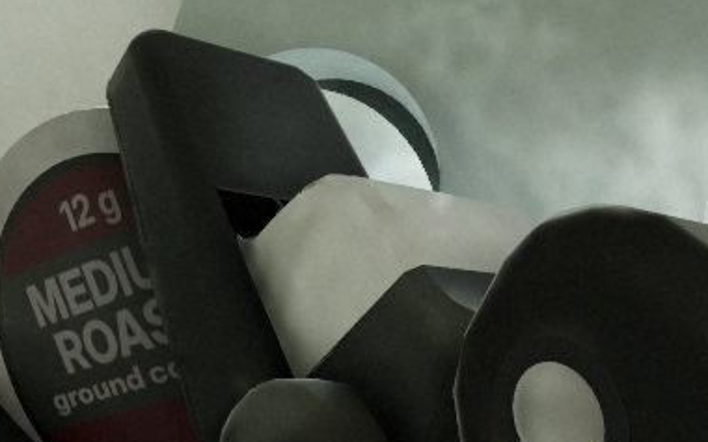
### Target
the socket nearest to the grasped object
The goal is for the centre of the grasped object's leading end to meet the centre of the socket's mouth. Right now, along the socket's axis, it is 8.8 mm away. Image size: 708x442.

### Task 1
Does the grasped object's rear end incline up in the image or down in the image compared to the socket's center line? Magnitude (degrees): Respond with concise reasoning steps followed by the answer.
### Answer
Leading end at (322, 206)
30 mm back along its center line: (210, 286)
If it were straight, that would be at (285, 195)
The difference has a component of 90.8 px down in the image
At about 8.94 px/mm, that's 90.8 / 8.94 = 10.2 mm
Its rear end leans asin(10.2 / 30) = 20° that way, so its leading end points up in the image
=> 20° down
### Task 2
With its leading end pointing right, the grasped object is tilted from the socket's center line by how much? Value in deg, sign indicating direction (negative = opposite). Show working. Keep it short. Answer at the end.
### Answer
Leading end at (322, 206)
30 mm back along its center line: (210, 286)
If it were straight, that would be at (285, 195)
The difference has a component of 82.5 px left
At about 8.44 px/mm, that's 82.5 / 8.44 = 9.8 mm
Its rear end leans asin(9.8 / 30) = 19° that way, so its leading end points right
=> 19
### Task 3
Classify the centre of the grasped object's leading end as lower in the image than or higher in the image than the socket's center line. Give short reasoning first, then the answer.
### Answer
Leading end at (322, 206), socket at (306, 174)
Gap along the axis ≈ 8.8 mm
Pushed straight in, it lands at (329, 209)
Its miss has a component of 35.0 px down in the image
Scale that way ≈ 6.44 px/mm
Offset = 35.0 / 6.44 = 5.4 mm
=> lower
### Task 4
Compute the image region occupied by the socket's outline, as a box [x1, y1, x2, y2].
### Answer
[182, 48, 438, 310]
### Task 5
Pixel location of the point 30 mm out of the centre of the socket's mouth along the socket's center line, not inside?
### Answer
(269, 155)
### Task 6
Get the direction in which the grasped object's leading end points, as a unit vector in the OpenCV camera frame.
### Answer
[0.51, -0.13, 0.85]
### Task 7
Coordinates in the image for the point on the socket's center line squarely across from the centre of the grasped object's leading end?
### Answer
(297, 169)
